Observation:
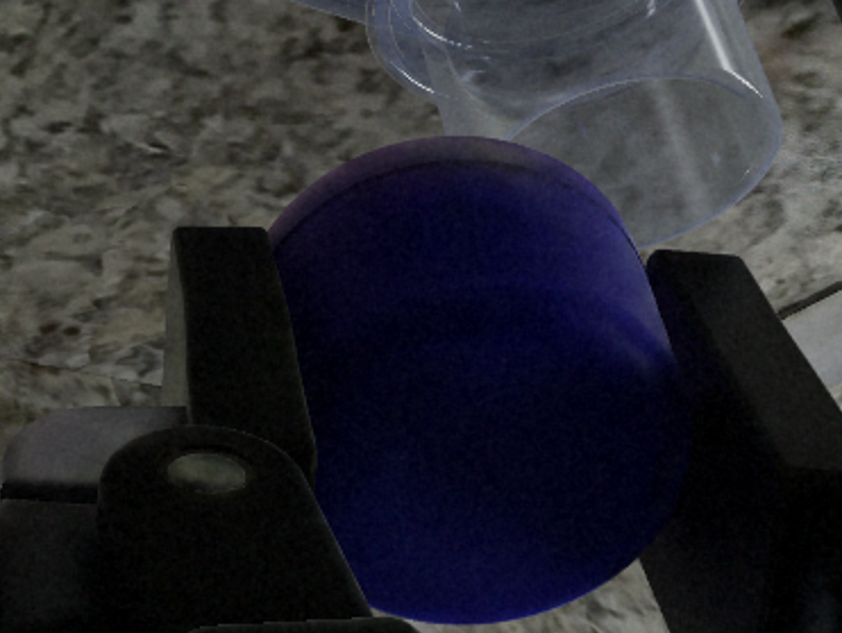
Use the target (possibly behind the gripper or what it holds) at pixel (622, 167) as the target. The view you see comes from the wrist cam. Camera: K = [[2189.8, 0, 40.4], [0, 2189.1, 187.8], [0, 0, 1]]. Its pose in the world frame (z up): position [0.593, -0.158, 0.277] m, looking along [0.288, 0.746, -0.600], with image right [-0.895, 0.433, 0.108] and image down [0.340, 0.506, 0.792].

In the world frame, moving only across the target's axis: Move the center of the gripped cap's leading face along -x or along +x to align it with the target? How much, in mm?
16.2 mm -x
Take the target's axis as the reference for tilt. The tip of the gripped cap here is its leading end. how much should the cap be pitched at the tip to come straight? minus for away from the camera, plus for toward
+25°
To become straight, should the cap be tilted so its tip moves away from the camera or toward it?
It should be tilted so its tip moves toward the camera.
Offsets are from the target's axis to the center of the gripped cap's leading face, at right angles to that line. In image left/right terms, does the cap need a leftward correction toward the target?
No
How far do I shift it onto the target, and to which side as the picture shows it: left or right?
16.5 mm to the right
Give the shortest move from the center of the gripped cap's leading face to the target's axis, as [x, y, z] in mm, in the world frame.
[-16.2, 3.5, 0.0]
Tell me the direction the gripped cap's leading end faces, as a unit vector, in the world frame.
[0.05, 0.41, -0.91]
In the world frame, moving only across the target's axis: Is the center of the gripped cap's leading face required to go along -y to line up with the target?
no
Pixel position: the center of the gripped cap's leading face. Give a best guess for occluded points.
(440, 308)
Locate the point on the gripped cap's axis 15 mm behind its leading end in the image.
(467, 421)
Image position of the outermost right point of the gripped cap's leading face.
(637, 252)
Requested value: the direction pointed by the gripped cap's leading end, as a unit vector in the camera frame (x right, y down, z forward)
[0.03, -0.49, 0.87]
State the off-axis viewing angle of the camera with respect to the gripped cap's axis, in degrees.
34
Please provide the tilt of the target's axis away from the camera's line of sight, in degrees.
56
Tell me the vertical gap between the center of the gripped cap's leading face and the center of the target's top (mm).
9.1
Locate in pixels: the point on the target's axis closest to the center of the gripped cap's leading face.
(654, 261)
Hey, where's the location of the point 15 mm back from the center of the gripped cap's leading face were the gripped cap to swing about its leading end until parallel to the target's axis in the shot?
(485, 477)
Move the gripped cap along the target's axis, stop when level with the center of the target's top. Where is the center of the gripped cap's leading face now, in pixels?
(415, 214)
